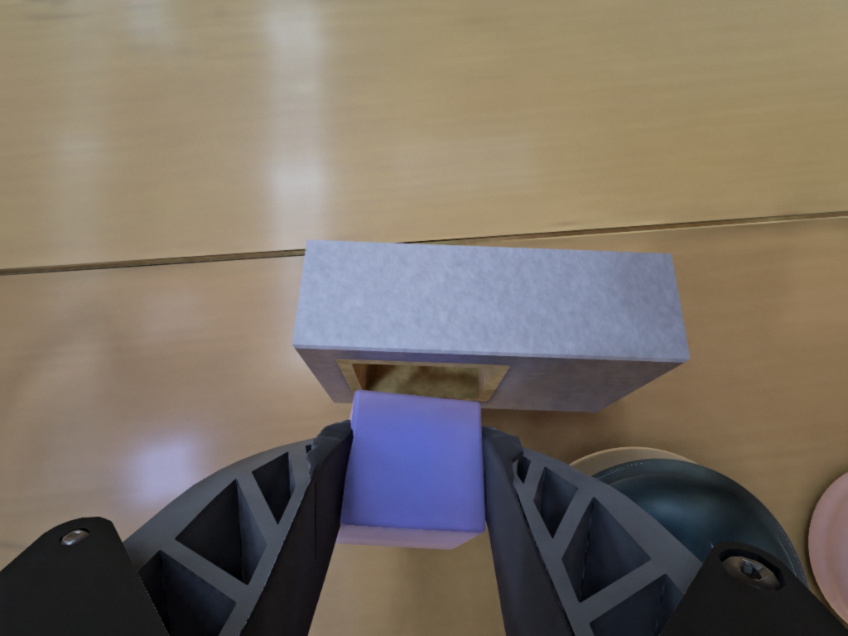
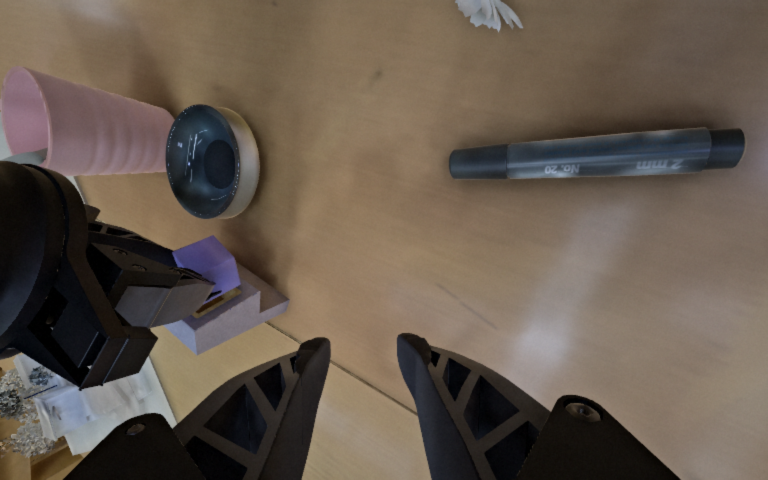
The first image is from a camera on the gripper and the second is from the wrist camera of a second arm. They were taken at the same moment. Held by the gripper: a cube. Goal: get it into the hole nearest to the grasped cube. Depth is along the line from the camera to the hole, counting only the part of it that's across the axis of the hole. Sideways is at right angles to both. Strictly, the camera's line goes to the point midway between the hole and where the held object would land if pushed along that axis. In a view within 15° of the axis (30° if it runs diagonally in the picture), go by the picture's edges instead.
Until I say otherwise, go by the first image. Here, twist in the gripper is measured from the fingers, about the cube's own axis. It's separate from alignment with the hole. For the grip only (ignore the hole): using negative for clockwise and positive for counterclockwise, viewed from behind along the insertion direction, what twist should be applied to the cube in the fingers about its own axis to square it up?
10°
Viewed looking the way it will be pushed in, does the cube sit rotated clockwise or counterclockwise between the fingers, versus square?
clockwise
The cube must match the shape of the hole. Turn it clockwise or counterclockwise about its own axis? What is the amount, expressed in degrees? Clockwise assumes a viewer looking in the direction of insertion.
10° counterclockwise
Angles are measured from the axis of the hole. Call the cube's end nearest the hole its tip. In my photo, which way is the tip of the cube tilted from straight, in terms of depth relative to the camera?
Away from the camera
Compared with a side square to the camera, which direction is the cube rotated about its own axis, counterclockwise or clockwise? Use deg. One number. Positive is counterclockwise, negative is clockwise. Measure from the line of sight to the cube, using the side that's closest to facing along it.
-9
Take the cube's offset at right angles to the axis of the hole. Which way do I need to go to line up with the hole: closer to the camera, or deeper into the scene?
Closer to the camera.
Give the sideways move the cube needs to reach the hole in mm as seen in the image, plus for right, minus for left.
+2.8 mm
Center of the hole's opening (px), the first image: (421, 383)
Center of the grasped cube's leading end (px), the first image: (409, 416)
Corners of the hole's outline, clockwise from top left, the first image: (351, 363), (494, 368), (478, 398), (364, 394)
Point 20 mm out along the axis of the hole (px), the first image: (418, 466)
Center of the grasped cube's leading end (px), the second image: (212, 282)
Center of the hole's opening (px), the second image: (203, 291)
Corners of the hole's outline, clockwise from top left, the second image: (169, 290), (208, 271), (236, 292), (198, 314)
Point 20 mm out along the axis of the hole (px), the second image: (201, 270)
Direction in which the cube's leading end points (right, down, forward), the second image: [-0.14, 0.73, 0.67]
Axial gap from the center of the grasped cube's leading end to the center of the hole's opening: 7.3 mm
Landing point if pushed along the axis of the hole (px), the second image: (213, 289)
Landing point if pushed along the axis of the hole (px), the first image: (410, 387)
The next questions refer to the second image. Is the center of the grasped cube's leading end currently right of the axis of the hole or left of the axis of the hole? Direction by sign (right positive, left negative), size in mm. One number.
6.1
